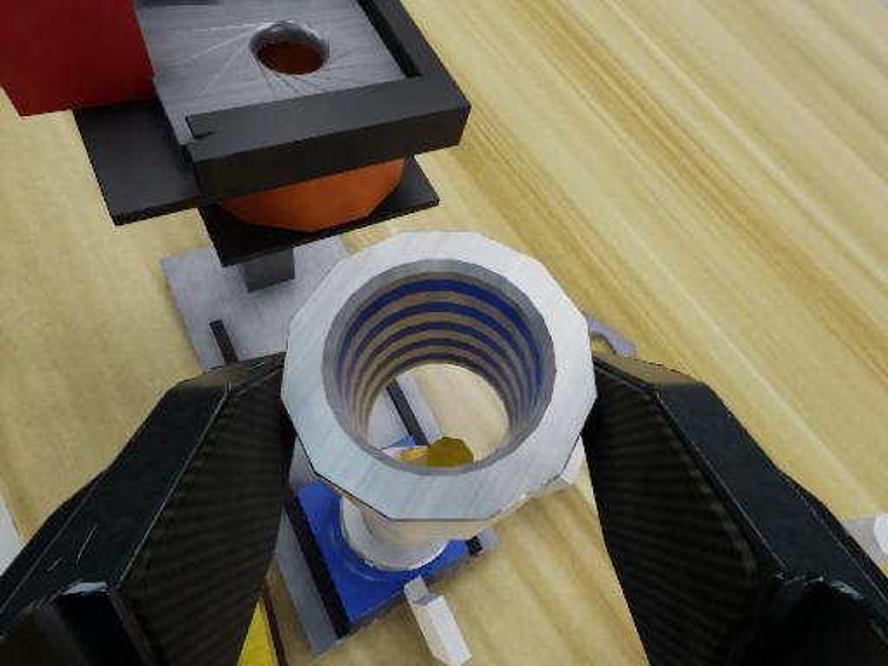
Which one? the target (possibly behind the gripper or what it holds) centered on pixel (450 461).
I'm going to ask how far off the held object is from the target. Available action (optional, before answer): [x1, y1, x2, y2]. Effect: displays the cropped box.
[250, 240, 600, 590]
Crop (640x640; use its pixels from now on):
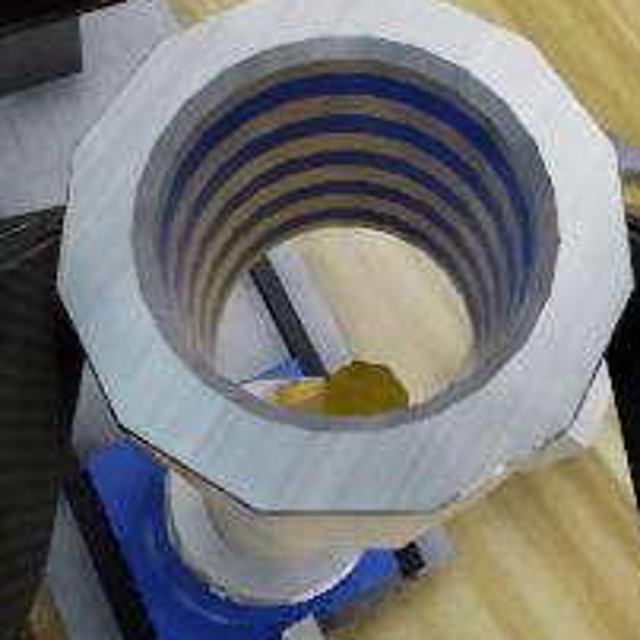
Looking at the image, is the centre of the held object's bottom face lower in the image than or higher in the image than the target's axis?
Higher
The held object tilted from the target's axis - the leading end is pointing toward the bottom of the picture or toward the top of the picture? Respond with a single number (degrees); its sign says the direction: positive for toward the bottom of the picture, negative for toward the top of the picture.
-1
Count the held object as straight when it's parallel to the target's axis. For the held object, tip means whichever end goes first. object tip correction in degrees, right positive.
-13
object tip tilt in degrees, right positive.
13
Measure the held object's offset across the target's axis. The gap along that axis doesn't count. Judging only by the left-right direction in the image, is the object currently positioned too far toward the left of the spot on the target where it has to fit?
Yes
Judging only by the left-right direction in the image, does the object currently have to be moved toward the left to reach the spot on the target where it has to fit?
No
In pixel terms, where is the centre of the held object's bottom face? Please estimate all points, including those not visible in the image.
[345, 349]
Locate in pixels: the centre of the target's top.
[367, 405]
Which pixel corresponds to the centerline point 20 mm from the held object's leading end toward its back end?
[345, 302]
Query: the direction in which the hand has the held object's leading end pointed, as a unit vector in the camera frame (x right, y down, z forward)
[-0.01, 0.42, 0.91]
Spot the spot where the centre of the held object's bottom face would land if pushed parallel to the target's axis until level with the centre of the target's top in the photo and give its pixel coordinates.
[334, 362]
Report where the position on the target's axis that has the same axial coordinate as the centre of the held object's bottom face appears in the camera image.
[380, 394]
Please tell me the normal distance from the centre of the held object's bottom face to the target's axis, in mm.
6.9
